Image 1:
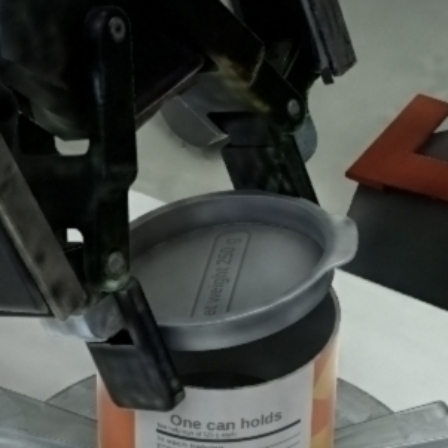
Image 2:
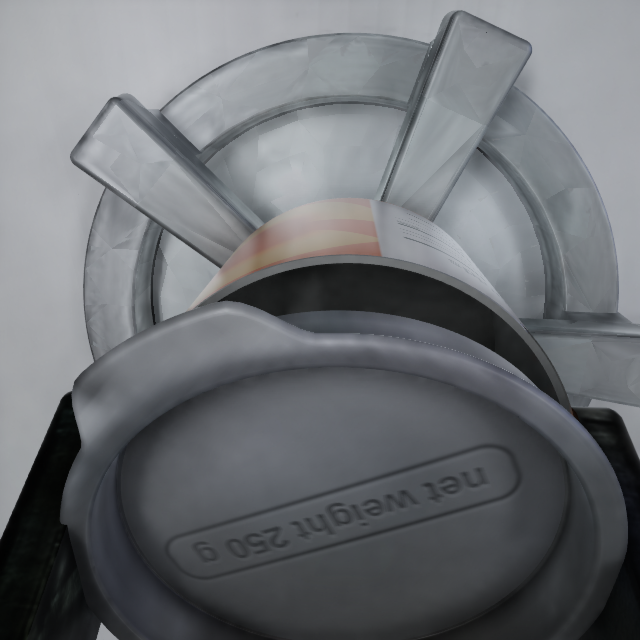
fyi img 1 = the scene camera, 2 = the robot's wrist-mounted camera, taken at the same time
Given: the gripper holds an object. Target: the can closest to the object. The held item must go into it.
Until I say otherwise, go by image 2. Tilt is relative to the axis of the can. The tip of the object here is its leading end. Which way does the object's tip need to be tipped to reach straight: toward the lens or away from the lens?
Away from the lens, by 13°.
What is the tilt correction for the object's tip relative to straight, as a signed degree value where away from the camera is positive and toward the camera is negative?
+13°
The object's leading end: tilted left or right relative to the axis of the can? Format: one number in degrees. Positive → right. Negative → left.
0
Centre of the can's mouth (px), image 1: [218, 311]
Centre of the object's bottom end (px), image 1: [220, 285]
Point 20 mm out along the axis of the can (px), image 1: [219, 251]
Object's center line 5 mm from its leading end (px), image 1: [217, 269]
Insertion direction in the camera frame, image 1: [-0.07, 0.79, 0.61]
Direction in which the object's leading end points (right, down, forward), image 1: [0.13, 0.85, 0.52]
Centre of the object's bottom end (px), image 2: [339, 508]
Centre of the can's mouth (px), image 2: [347, 474]
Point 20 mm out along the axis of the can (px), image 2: [346, 569]
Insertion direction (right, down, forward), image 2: [0.04, -0.31, 0.95]
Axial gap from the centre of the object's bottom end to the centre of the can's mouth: 8.1 mm
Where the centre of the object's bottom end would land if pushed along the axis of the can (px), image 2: [340, 475]
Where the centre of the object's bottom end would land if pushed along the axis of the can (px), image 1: [220, 309]
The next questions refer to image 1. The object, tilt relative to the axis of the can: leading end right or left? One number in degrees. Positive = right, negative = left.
11
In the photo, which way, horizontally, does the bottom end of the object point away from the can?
Right
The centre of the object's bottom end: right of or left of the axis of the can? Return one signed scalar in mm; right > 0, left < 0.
0.4
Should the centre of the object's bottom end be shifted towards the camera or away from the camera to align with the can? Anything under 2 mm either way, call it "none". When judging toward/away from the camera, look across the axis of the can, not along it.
none
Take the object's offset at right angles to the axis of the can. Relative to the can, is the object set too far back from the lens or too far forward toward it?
Too far back from the lens, 0.9 mm.
